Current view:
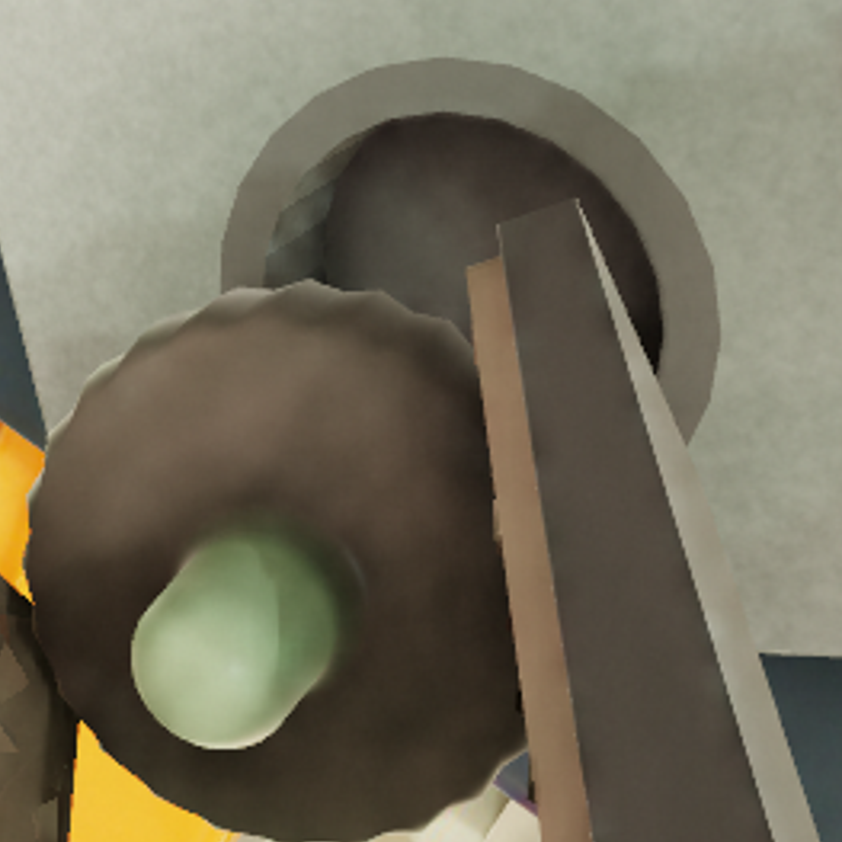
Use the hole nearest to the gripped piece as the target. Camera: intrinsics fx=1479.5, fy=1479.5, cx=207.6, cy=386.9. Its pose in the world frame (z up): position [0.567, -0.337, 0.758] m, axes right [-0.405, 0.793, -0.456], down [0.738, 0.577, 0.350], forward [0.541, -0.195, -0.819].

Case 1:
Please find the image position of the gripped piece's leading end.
[315, 545]
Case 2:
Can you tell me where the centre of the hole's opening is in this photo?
[450, 318]
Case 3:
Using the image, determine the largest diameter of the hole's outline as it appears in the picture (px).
418 px
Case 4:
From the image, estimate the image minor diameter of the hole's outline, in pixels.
377 px
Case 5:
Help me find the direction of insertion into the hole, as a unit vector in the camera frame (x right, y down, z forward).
[0.46, -0.35, 0.82]
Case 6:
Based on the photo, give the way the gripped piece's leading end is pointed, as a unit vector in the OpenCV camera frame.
[0.31, -0.20, 0.93]
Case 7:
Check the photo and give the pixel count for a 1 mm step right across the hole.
11.0
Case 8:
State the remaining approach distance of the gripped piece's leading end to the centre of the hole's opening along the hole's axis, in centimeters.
3.85 cm
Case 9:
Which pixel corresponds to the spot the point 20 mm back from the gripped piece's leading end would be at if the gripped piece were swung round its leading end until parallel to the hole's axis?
[172, 702]
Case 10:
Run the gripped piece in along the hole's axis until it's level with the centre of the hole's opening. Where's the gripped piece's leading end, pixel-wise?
[488, 353]
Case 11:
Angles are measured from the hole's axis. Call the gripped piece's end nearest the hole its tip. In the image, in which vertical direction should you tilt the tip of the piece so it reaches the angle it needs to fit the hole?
Up
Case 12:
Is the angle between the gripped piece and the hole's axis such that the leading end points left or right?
left
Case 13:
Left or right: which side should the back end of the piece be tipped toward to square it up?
Left
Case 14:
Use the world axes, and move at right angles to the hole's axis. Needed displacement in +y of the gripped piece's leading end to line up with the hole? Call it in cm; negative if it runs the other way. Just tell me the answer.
-0.45
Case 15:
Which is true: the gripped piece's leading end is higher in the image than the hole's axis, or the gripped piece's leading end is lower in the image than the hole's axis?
lower
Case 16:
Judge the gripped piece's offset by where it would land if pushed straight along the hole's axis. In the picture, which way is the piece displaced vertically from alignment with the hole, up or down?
Down
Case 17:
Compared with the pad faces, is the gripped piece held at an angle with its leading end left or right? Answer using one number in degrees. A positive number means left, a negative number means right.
0
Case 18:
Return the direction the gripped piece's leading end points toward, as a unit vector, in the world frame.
[0.23, -0.04, -0.97]
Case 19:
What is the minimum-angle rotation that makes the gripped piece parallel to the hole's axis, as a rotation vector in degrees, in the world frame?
[3, 13, 0]
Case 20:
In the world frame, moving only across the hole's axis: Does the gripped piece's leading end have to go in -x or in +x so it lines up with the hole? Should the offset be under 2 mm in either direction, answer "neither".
neither
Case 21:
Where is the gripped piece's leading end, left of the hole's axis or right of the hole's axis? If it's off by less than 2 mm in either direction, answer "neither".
right
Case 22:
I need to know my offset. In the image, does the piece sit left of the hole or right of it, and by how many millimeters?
Right of it, 3.7 mm
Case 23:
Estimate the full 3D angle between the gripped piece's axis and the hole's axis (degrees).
14 deg
